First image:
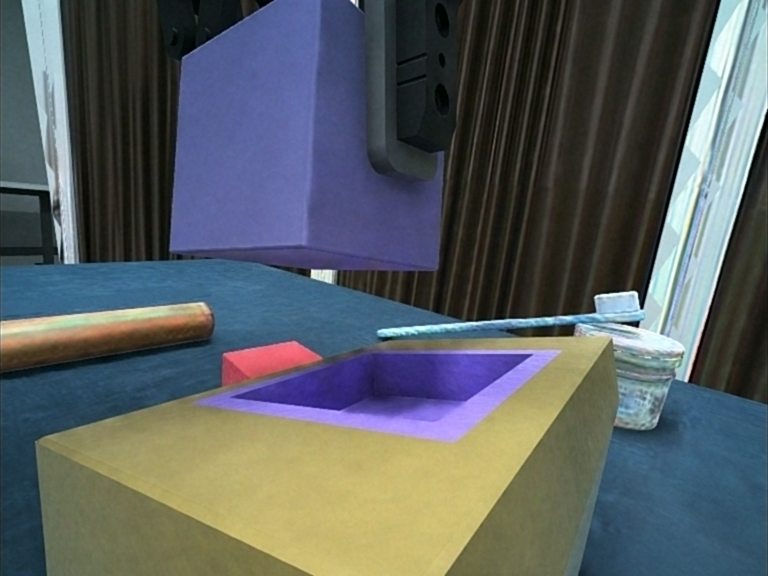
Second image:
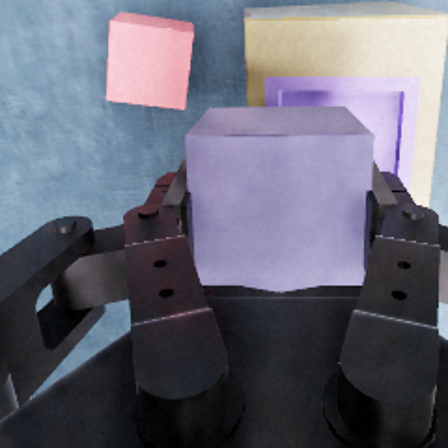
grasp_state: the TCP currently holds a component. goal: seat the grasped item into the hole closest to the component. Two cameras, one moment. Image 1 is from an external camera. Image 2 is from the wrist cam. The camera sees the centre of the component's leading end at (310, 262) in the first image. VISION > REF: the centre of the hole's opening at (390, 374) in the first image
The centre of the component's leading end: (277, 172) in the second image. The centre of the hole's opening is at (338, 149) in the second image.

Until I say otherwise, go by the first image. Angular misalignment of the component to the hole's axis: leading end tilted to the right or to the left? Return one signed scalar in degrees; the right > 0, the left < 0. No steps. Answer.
-9
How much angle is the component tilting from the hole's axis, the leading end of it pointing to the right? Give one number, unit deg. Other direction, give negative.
-9
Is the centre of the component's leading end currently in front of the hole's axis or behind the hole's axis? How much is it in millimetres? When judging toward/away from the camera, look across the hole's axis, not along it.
behind, 15.0 mm
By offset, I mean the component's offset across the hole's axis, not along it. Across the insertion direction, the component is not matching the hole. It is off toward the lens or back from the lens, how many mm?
Back from the lens, 15.0 mm.
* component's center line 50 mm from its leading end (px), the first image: (321, 76)
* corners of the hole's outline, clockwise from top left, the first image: (228, 397), (371, 353), (534, 354), (435, 422)
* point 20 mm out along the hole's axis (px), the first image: (381, 288)
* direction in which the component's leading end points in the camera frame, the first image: [-0.06, 1.00, -0.02]
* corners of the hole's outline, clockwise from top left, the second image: (278, 90), (404, 90), (395, 206), (279, 201)
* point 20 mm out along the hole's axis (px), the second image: (337, 166)
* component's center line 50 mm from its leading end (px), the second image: (279, 223)
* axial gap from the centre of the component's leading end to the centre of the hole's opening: 29.0 mm
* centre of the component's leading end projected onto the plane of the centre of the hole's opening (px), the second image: (285, 147)
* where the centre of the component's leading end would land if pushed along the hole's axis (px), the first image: (322, 371)
